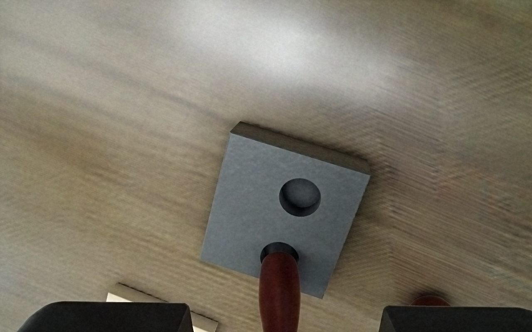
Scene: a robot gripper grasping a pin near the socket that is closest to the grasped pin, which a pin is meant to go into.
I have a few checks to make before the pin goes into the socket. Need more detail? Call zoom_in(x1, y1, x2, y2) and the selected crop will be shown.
zoom_in(200, 192, 340, 332)
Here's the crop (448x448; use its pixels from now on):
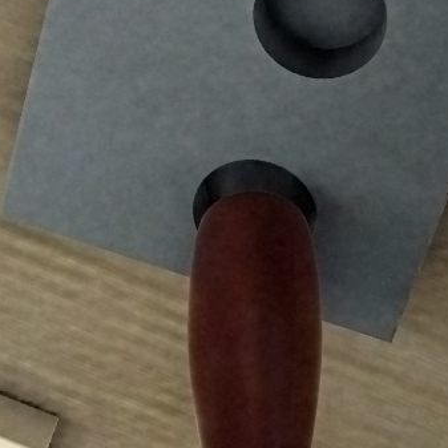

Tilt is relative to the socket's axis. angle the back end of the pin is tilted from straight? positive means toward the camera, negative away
-13°

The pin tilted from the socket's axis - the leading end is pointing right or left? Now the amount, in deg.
10° left

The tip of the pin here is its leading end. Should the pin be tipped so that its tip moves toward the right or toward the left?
Its tip should move toward the right.

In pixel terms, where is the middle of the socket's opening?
(254, 215)

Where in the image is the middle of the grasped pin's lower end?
(253, 227)

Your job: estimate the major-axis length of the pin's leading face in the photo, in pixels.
111

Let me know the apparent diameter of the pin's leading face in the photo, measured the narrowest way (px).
77

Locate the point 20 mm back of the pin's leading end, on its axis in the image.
(254, 336)

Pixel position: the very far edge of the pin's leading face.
(243, 264)

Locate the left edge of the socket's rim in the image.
(193, 200)

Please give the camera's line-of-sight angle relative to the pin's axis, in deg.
47

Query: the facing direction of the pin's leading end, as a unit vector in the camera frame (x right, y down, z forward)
[0.02, -0.55, 0.83]

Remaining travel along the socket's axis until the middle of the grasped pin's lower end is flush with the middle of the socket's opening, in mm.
4.1 mm

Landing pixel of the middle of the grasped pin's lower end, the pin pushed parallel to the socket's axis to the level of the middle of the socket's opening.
(257, 212)

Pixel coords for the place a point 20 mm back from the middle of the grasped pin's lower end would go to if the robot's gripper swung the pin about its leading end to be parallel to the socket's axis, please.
(235, 308)
